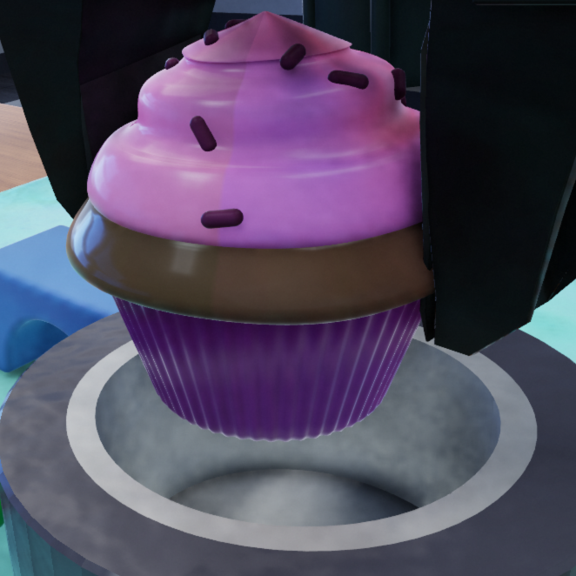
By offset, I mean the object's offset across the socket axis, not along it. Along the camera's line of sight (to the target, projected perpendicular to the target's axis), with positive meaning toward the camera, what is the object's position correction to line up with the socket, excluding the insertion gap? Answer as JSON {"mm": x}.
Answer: {"mm": -0.8}

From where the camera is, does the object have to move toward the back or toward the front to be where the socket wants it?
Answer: back

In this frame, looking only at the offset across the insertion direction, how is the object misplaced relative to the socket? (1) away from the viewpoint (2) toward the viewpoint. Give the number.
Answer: 2

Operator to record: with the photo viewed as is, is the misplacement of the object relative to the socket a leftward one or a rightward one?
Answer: Leftward
